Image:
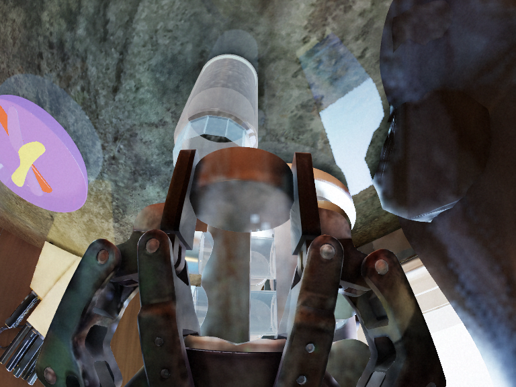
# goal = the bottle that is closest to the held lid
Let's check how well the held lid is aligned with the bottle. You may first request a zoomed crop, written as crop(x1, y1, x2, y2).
crop(110, 60, 380, 330)
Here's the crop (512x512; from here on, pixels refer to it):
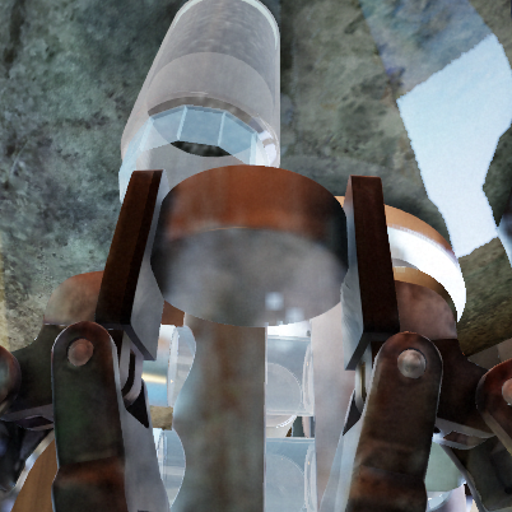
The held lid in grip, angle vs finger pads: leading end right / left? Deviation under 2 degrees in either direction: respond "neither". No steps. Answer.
neither
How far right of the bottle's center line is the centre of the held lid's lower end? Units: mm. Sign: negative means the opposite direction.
14.8
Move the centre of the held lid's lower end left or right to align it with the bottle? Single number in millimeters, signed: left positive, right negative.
14.8
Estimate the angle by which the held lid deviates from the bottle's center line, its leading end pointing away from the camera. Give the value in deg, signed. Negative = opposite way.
-6
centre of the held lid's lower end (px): (252,227)
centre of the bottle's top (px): (192,196)
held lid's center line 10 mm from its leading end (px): (250,265)
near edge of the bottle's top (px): (195,136)
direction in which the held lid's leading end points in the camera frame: [0.02, -0.84, 0.54]
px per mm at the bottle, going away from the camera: 2.9
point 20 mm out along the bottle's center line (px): (180,262)
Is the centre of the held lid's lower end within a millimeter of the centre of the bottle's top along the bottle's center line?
no
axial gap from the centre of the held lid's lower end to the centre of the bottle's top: 9.0 mm
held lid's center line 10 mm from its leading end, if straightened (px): (250,262)
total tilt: 6 degrees
